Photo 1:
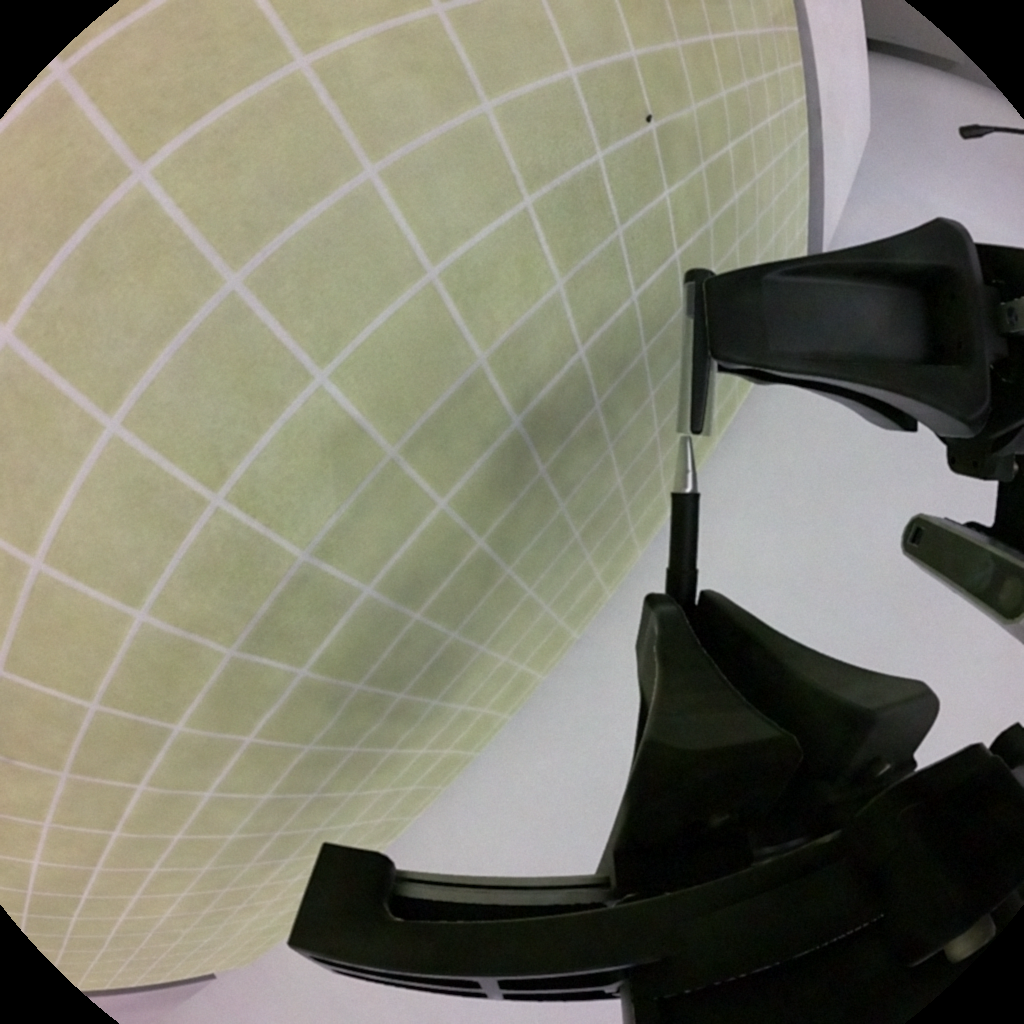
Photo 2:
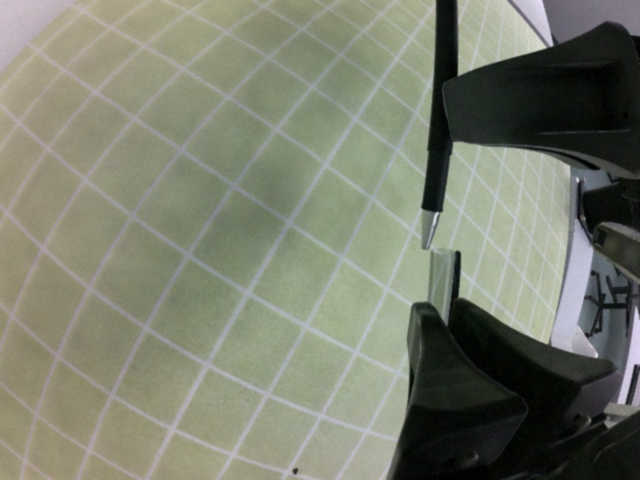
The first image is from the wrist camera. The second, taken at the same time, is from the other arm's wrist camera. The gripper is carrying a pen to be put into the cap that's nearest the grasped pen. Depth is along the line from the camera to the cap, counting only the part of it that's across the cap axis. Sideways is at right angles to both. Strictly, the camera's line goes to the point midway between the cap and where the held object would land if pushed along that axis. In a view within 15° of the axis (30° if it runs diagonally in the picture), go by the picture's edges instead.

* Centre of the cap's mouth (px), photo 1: (693, 434)
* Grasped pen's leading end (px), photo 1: (685, 436)
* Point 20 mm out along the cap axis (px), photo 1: (684, 510)
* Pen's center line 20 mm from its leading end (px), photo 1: (685, 509)
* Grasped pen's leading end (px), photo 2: (424, 249)
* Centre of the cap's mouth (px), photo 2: (442, 251)
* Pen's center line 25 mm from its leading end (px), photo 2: (435, 184)
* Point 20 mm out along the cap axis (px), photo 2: (444, 199)
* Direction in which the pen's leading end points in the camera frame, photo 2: [-0.08, 0.95, 0.30]
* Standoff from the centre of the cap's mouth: 0.7 mm
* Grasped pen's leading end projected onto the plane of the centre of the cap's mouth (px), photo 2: (424, 250)
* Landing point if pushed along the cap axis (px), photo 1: (685, 433)
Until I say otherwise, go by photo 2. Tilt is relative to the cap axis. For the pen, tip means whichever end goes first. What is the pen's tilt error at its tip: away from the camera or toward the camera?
The tip is off by 2.9° away from the camera.
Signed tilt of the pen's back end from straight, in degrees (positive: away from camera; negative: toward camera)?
-2.9°
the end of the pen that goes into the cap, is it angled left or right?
left
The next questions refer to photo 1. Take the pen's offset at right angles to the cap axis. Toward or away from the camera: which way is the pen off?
Away from the camera
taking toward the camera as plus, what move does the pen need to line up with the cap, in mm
+6.8 mm
